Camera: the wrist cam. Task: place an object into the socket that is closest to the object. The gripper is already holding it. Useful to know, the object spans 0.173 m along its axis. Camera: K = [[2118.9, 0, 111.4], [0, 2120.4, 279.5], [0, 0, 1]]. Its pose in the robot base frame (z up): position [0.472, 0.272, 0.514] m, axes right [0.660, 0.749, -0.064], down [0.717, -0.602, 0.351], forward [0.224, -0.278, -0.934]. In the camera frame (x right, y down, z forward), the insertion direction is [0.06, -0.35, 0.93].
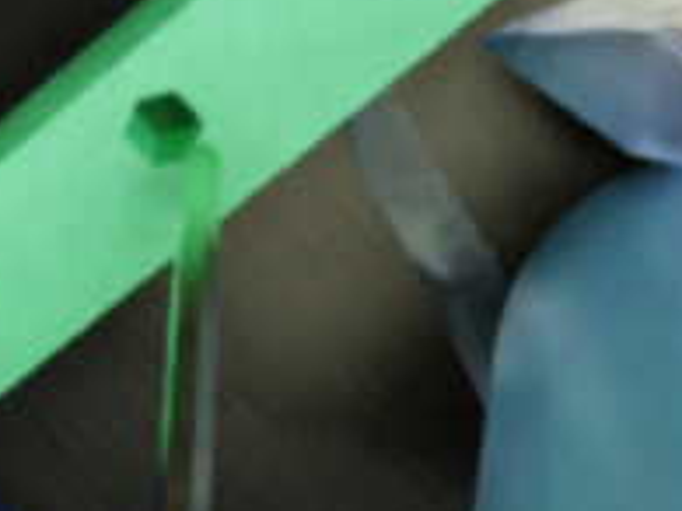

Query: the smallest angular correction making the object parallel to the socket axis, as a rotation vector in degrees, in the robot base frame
[-4, -2, 0]
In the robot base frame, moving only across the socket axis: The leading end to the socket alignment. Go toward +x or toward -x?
-x
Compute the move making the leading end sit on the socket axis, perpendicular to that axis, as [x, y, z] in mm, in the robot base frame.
[-4.7, -1.9, 0.0]
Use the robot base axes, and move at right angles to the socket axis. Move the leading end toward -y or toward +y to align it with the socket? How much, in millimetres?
-y, 1.9 mm
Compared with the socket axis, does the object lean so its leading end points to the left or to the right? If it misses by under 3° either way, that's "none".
none
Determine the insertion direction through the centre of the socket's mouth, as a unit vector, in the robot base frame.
[0.00, 0.00, -1.00]
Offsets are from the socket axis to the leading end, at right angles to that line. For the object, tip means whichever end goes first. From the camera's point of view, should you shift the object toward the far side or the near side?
The near side
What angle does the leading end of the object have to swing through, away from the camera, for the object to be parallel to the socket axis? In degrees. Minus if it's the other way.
4.7
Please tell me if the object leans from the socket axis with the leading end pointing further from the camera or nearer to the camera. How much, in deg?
nearer, 4.7°
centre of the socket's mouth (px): (163, 128)
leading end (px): (202, 156)
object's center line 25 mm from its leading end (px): (189, 247)
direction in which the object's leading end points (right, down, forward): [0.09, -0.42, 0.90]
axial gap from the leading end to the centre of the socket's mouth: 3.1 mm
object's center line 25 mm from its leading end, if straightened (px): (196, 229)
